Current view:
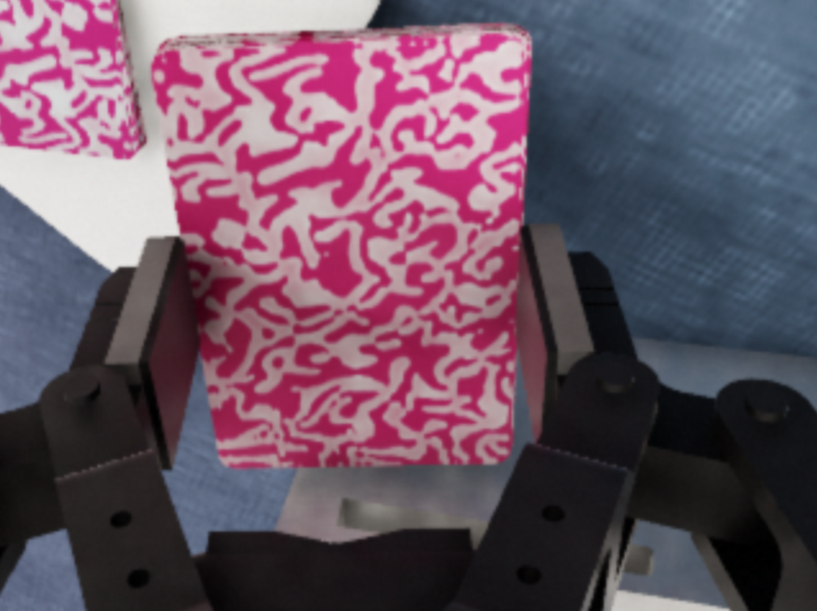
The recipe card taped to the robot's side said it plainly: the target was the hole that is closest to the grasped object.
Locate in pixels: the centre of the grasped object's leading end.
(364, 461)
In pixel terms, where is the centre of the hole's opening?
(490, 536)
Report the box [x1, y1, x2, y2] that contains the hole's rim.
[334, 498, 654, 578]
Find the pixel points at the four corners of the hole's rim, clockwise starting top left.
(342, 498), (654, 547), (653, 578), (334, 525)
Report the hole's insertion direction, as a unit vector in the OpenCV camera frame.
[0.06, 0.80, 0.60]
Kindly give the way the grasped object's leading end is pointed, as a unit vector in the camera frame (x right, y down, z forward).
[0.07, 0.83, 0.55]
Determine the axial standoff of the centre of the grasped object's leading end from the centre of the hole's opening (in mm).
7.0
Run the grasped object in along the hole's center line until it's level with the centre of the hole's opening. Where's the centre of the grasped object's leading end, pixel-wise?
(365, 484)
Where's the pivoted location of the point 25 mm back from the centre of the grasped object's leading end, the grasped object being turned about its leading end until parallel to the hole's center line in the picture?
(358, 367)
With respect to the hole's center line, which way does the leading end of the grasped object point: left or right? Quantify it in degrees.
0.4° right
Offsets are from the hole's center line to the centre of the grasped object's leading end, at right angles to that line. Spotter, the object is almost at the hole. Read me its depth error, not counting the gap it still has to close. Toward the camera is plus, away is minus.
-12.6 mm
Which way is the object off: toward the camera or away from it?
Away from the camera, 12.6 mm.
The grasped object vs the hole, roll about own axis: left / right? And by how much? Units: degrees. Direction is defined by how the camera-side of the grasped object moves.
11.9° right
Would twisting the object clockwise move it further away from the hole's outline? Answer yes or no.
No
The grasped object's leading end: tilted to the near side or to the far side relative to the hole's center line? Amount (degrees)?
3.6° to the near side
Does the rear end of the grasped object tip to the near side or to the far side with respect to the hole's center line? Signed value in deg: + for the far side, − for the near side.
3.6
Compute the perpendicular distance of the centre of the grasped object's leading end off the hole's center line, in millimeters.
27.4
